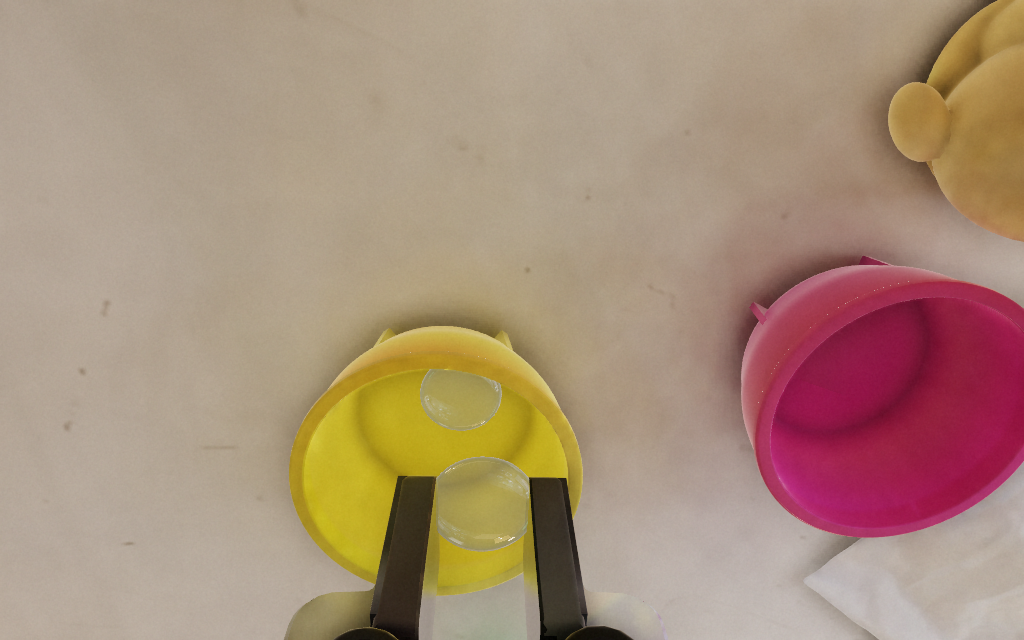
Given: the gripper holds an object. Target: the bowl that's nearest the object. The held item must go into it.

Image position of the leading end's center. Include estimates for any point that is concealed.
(482, 494)
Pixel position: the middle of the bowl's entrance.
(436, 486)
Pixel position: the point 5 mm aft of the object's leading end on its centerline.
(482, 511)
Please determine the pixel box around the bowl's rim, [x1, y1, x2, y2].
[303, 369, 567, 586]
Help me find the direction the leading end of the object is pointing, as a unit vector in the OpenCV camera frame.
[-0.02, -0.40, 0.91]
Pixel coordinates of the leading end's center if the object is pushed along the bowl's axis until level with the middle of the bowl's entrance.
(482, 476)
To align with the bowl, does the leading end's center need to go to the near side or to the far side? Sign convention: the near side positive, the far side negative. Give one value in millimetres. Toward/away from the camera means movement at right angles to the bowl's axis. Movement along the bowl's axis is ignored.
-3
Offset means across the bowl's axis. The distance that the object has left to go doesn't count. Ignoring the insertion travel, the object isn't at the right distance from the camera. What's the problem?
It's too close to the camera.
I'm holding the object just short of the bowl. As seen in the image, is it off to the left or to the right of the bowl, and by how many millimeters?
To the right, 9 mm
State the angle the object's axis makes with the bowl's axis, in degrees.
1
